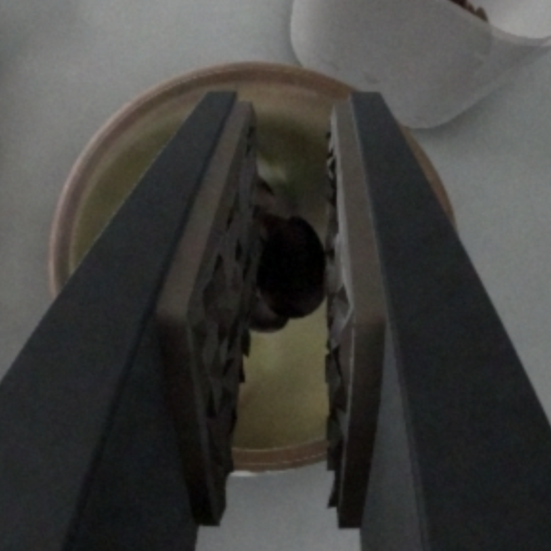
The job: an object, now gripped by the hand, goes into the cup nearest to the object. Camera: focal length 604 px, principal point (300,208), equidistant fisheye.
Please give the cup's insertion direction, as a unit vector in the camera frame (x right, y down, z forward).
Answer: [-0.16, 0.23, 0.96]

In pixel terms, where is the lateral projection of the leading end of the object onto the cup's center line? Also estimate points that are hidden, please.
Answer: (264,251)

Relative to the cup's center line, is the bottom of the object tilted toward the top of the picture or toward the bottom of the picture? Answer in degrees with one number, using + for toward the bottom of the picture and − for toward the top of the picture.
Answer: -9

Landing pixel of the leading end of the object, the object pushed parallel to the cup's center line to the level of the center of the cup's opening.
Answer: (290,270)

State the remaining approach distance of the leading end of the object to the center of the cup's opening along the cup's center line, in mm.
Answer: Hard to tell when looking along the axis: probably 1 to 12 mm. A side view would settle it.

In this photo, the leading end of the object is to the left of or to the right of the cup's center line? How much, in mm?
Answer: Right, 4.3 mm

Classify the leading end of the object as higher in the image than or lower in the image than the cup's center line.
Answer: Lower

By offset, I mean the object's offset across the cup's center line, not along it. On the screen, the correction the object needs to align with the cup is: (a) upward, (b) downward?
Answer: (a) upward

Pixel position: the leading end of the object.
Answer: (293,267)

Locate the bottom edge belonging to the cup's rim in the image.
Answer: (261,456)

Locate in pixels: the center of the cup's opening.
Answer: (262,255)

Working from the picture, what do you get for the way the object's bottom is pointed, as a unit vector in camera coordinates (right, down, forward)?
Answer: [-0.05, 0.07, 1.00]

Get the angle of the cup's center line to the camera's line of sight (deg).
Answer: 11°

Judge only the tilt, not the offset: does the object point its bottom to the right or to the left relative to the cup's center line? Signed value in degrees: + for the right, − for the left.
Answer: 6

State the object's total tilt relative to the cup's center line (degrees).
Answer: 11°
